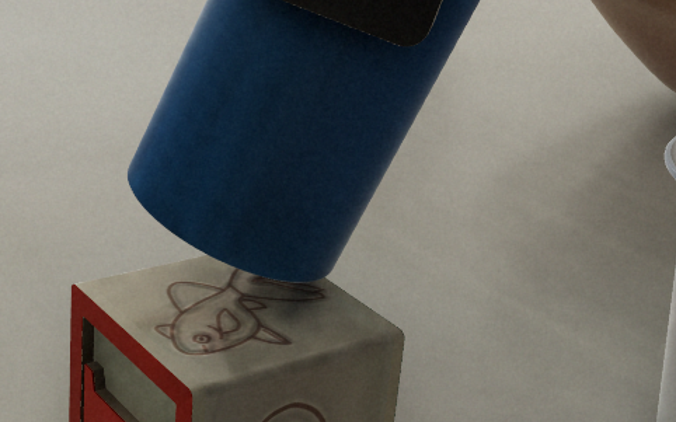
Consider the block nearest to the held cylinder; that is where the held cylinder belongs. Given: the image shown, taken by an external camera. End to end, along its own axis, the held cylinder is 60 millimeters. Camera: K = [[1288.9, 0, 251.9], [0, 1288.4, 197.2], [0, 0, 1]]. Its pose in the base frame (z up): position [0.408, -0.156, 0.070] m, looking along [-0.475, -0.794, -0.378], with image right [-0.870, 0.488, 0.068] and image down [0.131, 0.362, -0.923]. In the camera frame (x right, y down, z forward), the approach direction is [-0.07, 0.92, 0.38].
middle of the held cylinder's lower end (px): [230, 218]
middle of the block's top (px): [234, 305]
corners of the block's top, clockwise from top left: [69, 280], [268, 238], [407, 331], [192, 391]
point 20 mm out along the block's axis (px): [245, 153]
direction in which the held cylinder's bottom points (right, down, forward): [-0.43, 0.84, 0.34]
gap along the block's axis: 0.73 cm
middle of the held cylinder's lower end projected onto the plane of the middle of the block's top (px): [227, 270]
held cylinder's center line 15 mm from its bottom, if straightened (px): [237, 107]
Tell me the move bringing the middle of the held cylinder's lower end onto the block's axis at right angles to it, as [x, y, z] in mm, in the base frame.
[3.8, 9.1, 0.0]
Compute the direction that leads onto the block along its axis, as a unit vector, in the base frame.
[0.00, 0.00, -1.00]
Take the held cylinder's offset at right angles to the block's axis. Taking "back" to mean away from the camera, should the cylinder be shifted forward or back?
forward
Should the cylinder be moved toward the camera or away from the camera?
toward the camera
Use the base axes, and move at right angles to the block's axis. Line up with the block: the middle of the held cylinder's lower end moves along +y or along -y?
+y
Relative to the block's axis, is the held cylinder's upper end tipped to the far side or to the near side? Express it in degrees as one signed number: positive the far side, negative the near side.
0.6
